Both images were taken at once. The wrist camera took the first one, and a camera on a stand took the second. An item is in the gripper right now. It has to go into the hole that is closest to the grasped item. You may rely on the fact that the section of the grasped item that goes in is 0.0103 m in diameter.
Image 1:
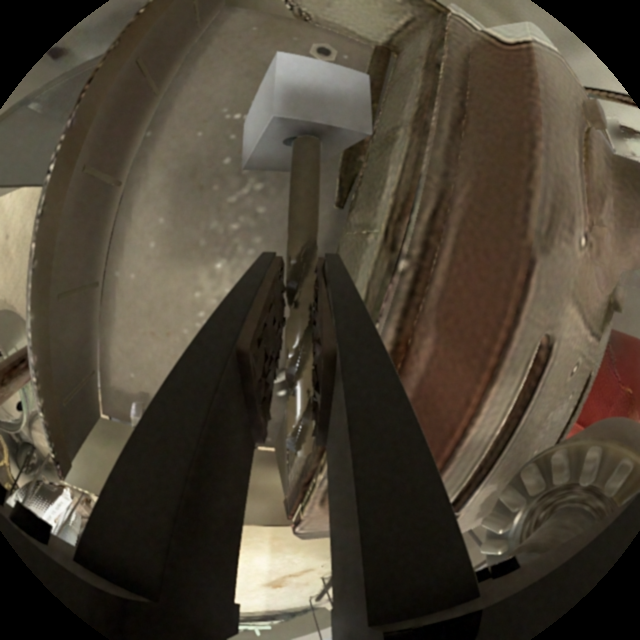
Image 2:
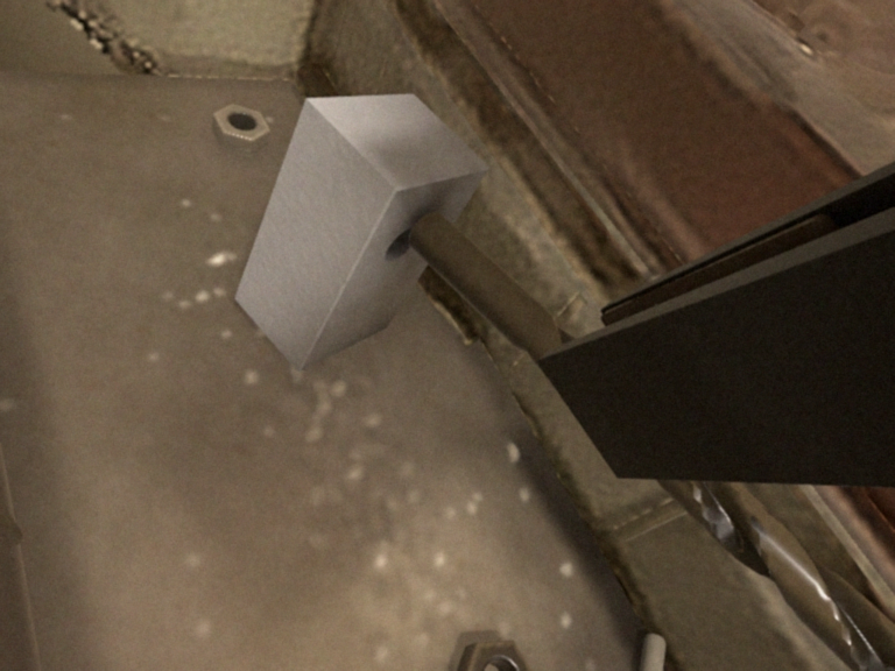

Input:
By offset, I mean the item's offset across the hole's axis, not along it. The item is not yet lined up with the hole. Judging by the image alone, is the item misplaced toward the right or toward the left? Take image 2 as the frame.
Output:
Toward the right

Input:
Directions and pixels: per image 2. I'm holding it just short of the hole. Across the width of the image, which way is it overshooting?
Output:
To the right.

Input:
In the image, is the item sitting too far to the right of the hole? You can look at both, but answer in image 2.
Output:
Yes

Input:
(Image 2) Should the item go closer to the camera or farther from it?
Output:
Farther

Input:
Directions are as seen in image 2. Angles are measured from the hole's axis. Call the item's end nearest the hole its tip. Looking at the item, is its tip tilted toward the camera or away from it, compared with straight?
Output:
away

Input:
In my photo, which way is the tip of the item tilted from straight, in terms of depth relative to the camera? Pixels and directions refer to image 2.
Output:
Away from the camera

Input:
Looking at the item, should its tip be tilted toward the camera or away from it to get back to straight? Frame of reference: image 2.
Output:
toward
